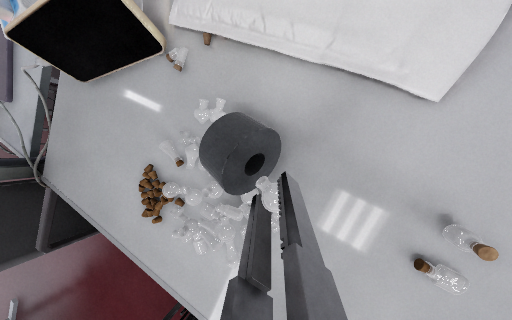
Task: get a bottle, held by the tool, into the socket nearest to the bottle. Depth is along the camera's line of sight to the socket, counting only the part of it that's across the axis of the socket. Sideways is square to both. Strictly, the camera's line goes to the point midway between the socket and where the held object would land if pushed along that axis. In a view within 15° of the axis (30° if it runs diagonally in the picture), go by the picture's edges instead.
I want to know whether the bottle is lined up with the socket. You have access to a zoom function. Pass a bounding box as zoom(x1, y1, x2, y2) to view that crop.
zoom(210, 130, 310, 230)
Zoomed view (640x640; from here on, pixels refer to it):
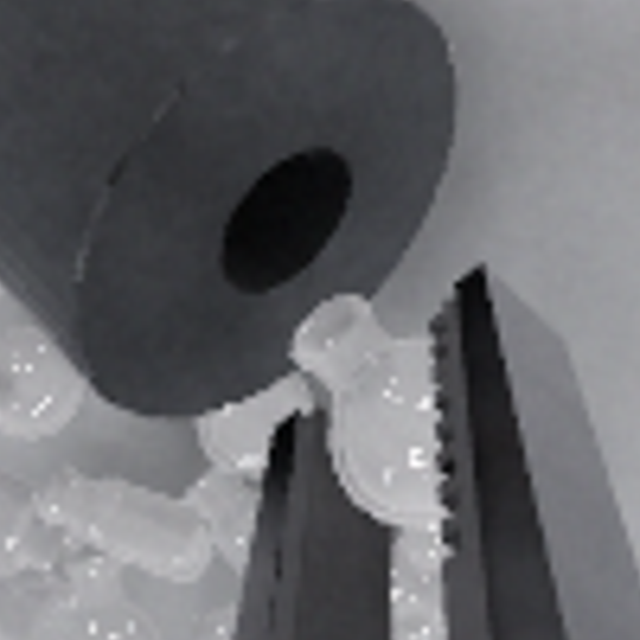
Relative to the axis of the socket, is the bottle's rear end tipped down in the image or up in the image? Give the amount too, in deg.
6 degrees down
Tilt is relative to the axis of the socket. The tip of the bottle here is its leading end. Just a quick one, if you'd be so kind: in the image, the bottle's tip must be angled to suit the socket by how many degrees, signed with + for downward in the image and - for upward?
+6°
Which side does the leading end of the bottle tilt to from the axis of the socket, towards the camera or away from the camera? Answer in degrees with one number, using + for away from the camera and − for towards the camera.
+2
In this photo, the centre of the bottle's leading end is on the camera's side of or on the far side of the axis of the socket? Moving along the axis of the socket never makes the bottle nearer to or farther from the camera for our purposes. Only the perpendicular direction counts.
Camera's side
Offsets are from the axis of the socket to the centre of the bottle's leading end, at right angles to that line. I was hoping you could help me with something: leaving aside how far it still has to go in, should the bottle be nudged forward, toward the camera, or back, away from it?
back
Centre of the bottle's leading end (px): (326, 327)
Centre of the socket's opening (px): (288, 221)
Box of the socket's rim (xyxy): [220, 148, 351, 293]
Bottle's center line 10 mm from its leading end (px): (384, 390)
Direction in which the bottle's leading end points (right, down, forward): [-0.57, -0.57, 0.59]
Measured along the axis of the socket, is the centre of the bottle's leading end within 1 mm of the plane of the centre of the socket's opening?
No
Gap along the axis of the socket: 15 mm
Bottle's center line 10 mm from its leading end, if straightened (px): (392, 384)
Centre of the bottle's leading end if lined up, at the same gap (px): (376, 293)
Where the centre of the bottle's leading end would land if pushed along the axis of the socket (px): (239, 252)
